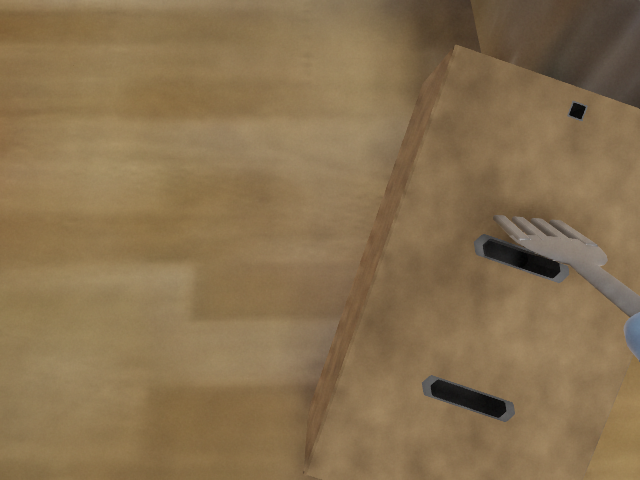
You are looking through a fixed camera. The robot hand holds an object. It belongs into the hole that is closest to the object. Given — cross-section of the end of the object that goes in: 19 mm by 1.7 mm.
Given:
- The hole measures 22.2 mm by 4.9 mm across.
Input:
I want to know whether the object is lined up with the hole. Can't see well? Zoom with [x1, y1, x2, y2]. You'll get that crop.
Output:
[360, 100, 640, 380]
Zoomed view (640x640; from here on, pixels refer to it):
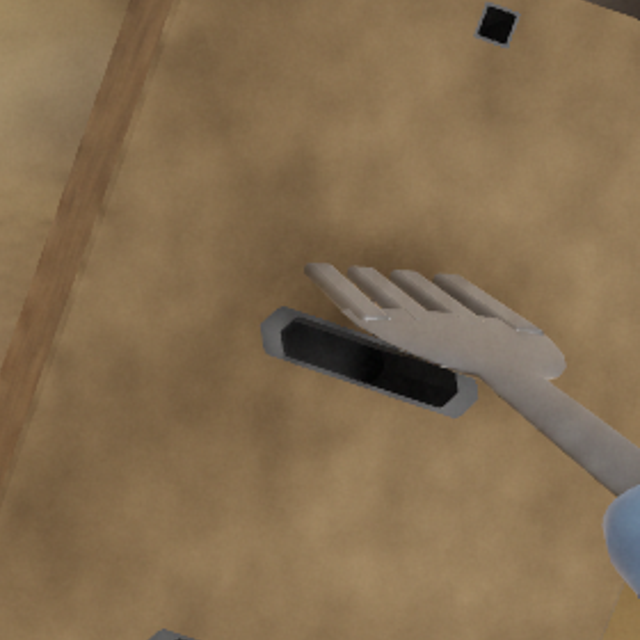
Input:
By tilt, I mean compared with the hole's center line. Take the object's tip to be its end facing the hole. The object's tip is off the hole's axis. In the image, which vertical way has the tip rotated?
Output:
Up
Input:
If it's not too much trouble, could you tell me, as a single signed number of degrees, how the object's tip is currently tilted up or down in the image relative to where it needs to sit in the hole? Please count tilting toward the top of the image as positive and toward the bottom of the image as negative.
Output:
+14°
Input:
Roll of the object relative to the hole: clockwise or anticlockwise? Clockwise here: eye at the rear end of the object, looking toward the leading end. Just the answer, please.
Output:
anticlockwise
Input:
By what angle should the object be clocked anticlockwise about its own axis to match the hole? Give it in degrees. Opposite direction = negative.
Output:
-14
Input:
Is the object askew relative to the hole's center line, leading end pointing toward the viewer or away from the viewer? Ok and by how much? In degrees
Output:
0°
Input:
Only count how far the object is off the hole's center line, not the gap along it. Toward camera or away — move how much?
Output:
2.2 mm away from the camera.
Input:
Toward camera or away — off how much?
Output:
2.2 mm toward the camera.
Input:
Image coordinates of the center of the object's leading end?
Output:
(380, 273)
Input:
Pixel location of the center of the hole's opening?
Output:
(369, 362)
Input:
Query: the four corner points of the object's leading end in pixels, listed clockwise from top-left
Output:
(304, 260), (460, 273), (456, 287), (302, 274)
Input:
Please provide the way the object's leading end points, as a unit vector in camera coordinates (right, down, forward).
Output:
[0.06, -0.32, 0.95]
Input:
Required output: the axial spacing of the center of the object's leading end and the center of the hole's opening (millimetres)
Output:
2.9 mm
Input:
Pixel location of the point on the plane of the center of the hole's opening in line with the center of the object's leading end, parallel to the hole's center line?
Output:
(370, 272)
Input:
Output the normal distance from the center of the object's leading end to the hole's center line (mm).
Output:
10.5 mm
